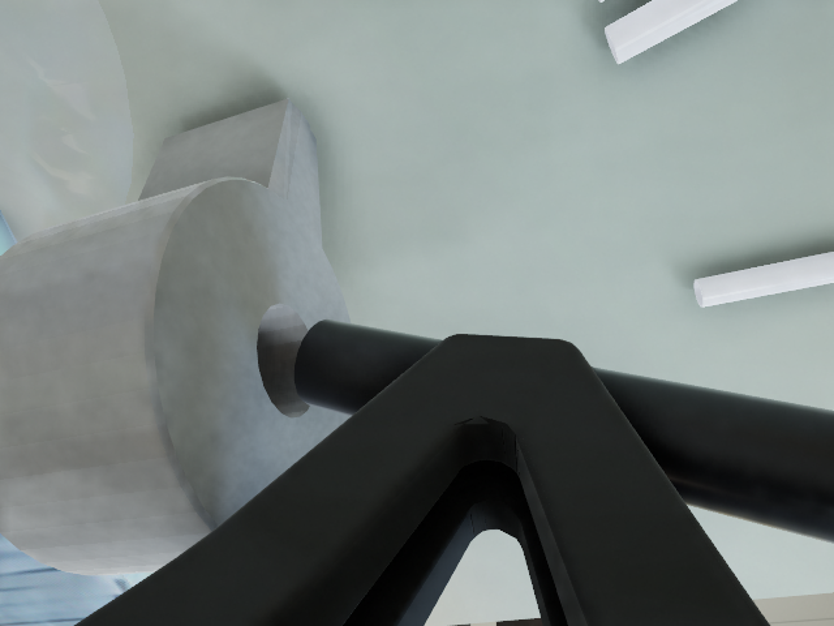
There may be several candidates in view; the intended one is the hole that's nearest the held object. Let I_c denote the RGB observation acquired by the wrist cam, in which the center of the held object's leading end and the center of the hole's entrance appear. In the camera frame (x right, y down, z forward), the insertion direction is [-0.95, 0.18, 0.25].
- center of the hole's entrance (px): (289, 359)
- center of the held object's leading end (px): (321, 362)
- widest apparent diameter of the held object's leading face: 87 px
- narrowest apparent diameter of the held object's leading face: 48 px
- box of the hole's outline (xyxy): [256, 303, 317, 417]
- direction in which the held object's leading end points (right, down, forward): [-0.90, -0.15, 0.41]
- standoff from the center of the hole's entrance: 0.0069 m
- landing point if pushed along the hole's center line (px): (275, 370)
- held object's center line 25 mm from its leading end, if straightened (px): (511, 328)
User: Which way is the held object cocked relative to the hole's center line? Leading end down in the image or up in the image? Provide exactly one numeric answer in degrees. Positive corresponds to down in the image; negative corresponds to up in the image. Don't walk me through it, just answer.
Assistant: -19
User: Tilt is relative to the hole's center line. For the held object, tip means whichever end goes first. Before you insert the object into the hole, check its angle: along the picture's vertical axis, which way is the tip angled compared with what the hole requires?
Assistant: Up
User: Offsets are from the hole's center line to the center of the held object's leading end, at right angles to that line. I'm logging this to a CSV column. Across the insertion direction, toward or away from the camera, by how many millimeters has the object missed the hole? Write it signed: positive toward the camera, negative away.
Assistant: 4.3
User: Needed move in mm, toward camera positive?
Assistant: -4.3 mm
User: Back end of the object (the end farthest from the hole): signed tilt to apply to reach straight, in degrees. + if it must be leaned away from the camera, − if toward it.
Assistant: 10°
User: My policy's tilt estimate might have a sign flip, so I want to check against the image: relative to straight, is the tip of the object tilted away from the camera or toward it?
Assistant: The tip is tilted away from the camera.
